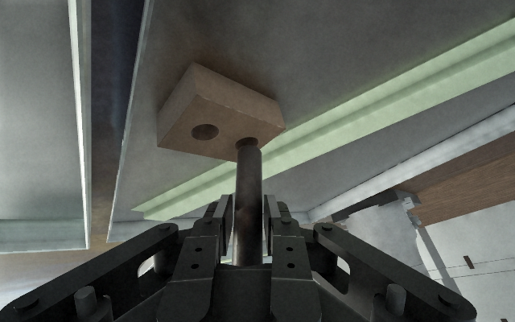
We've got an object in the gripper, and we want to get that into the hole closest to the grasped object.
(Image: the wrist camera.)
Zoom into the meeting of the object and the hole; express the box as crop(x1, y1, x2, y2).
crop(180, 100, 330, 250)
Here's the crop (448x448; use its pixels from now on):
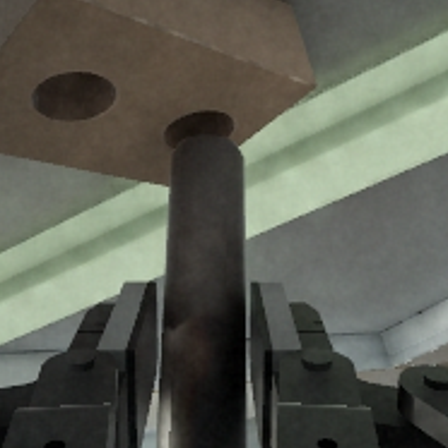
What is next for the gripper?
Tilt the object's tail end 13° right and 3° towards the camera, pivoting on its leading end. Move the object 1.1 mm left and 8.9 mm away from the camera. Then guide it straight in.
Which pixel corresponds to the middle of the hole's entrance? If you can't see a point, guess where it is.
(199, 131)
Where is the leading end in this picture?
(207, 148)
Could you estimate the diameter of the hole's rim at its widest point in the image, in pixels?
72 px
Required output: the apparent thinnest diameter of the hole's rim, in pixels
37 px
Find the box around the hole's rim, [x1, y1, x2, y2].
[163, 110, 234, 150]
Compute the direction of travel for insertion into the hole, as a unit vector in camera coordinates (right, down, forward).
[-0.21, -0.87, 0.45]
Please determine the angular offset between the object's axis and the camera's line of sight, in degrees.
64°
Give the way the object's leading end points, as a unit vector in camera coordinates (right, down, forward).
[0.01, -0.92, 0.40]
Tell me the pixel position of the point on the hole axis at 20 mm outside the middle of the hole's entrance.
(214, 198)
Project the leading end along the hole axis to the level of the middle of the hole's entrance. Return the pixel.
(199, 112)
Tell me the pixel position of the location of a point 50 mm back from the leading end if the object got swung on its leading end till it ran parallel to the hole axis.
(253, 348)
